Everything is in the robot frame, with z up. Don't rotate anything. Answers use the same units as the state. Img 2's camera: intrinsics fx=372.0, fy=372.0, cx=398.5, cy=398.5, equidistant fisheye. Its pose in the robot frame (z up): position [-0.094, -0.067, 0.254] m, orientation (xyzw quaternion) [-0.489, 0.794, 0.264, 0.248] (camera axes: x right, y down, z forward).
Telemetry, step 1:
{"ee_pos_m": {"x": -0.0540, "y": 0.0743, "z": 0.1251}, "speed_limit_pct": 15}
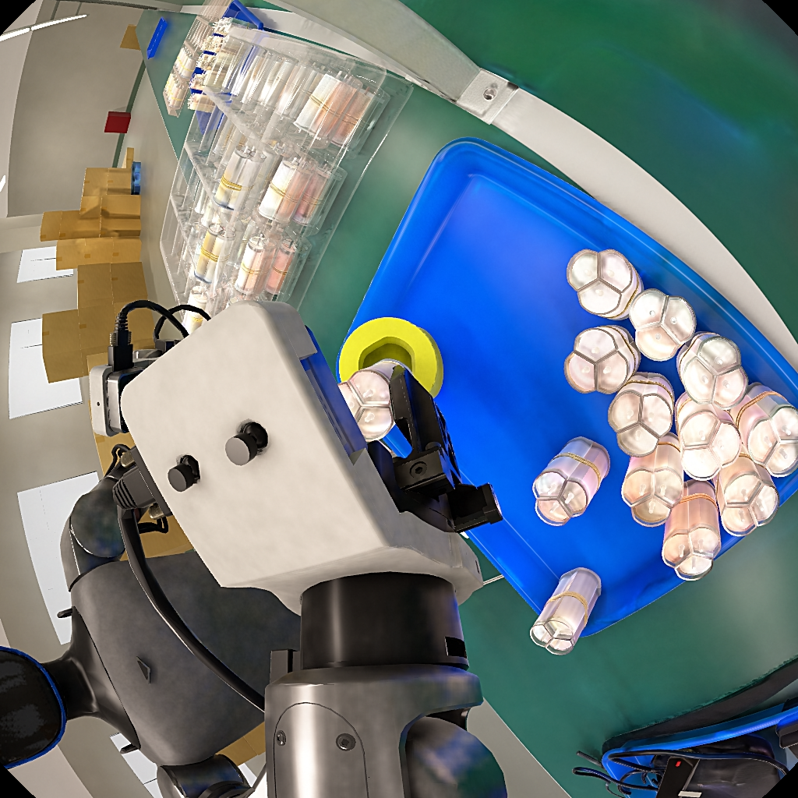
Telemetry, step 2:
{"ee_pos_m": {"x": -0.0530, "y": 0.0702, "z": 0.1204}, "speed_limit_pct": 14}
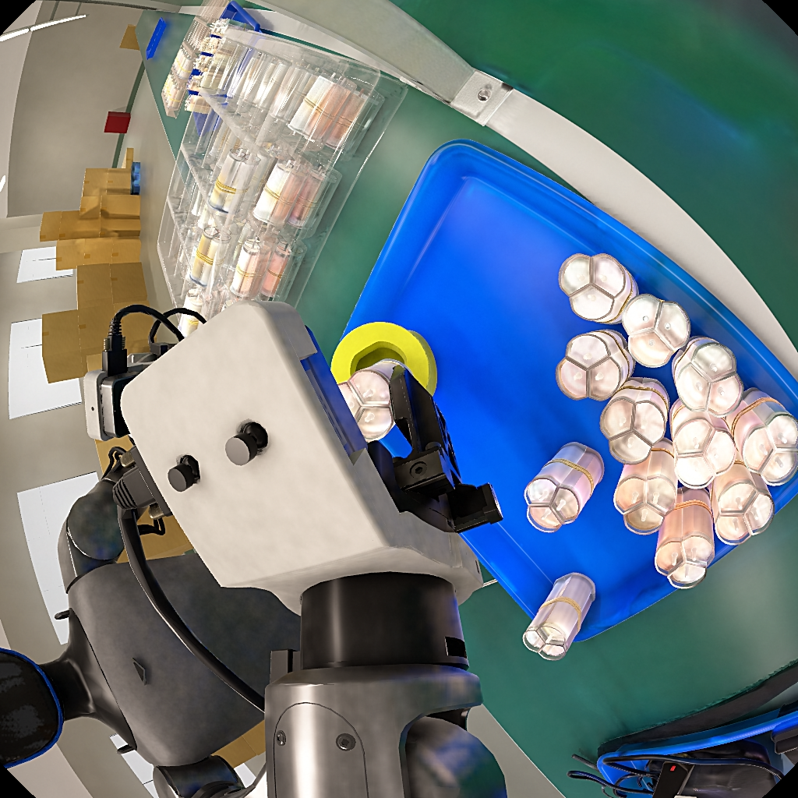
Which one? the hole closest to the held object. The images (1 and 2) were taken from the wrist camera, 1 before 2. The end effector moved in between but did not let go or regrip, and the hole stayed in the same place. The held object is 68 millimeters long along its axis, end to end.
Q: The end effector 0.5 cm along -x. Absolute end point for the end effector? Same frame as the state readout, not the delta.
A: {"x": -0.0580, "y": 0.0702, "z": 0.1204}
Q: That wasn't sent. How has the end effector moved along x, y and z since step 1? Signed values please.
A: {"x": 0.0010, "y": -0.0041, "z": -0.0047}
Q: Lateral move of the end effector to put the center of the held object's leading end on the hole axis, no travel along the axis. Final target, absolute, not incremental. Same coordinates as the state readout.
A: {"x": -0.0404, "y": 0.0684, "z": 0.1217}
